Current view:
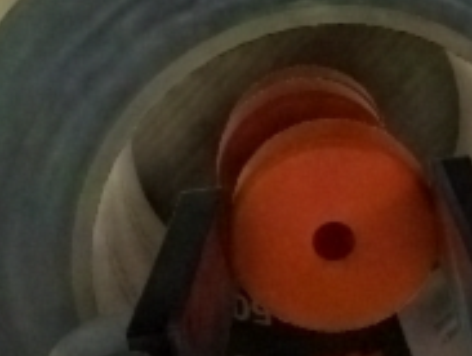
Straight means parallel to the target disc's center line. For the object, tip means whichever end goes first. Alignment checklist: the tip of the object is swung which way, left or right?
right
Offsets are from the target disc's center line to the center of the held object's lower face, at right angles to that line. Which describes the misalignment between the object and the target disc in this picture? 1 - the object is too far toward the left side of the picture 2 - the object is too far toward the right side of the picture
2
